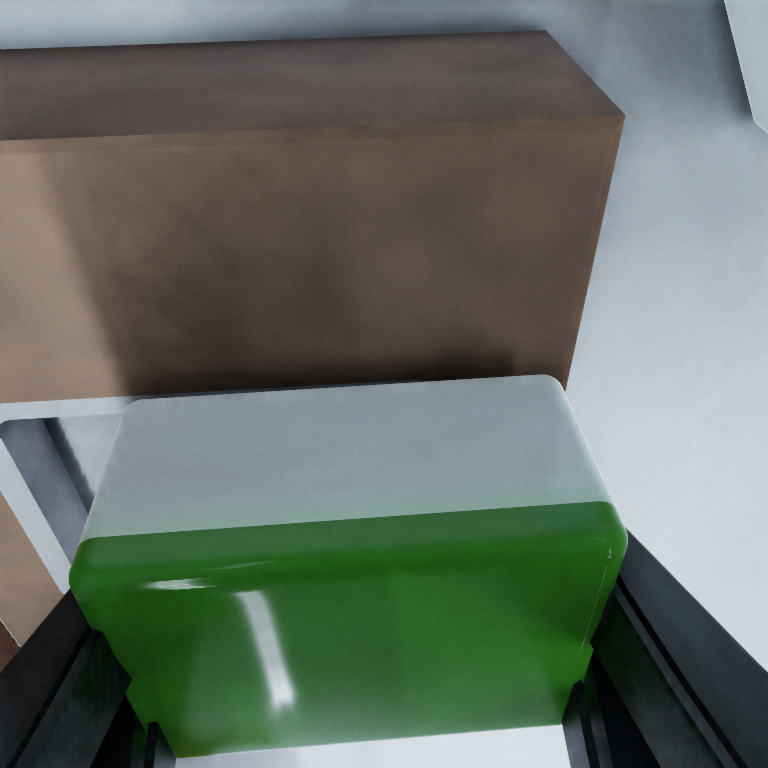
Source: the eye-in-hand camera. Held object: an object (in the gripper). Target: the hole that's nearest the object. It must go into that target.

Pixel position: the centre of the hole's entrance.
x=227, y=504

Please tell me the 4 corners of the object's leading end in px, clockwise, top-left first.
x=124, y=393, x=558, y=366, x=524, y=556, x=187, y=581

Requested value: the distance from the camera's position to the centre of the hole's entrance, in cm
10.5 cm

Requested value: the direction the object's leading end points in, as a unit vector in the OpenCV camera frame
[-0.08, -0.62, 0.78]

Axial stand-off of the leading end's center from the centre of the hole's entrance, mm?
5.0 mm

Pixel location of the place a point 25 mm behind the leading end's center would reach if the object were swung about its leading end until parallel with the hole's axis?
x=360, y=663

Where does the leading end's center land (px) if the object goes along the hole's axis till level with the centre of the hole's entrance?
x=350, y=458

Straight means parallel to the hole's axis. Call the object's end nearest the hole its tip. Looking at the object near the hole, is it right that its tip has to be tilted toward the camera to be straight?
Yes

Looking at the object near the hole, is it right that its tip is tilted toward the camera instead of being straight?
No

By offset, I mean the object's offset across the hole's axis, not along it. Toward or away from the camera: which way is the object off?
Toward the camera

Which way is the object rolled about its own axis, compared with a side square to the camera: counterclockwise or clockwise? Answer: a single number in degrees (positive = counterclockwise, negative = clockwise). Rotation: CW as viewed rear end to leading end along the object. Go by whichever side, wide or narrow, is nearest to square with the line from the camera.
1

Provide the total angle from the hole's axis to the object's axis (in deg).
3°
